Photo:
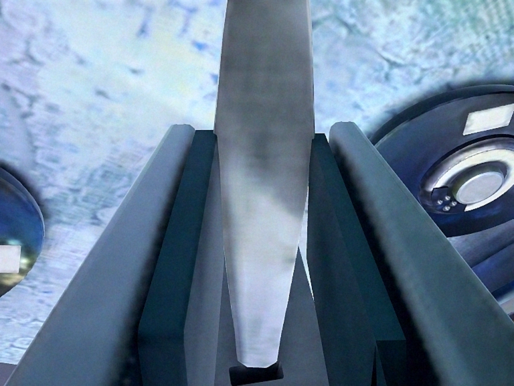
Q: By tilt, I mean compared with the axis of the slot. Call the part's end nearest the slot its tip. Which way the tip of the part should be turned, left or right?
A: It should be turned to the left.
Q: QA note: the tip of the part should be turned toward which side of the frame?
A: Left
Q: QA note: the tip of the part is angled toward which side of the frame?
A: Right
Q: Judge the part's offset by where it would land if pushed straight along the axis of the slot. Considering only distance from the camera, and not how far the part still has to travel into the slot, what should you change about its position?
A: Move it farther from the camera
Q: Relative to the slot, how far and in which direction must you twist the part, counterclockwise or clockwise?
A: Twist it 12° counterclockwise.
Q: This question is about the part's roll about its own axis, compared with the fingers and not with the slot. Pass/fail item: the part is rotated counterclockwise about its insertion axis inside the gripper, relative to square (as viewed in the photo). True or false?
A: False
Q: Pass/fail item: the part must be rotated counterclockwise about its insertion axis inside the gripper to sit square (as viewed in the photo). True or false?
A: True
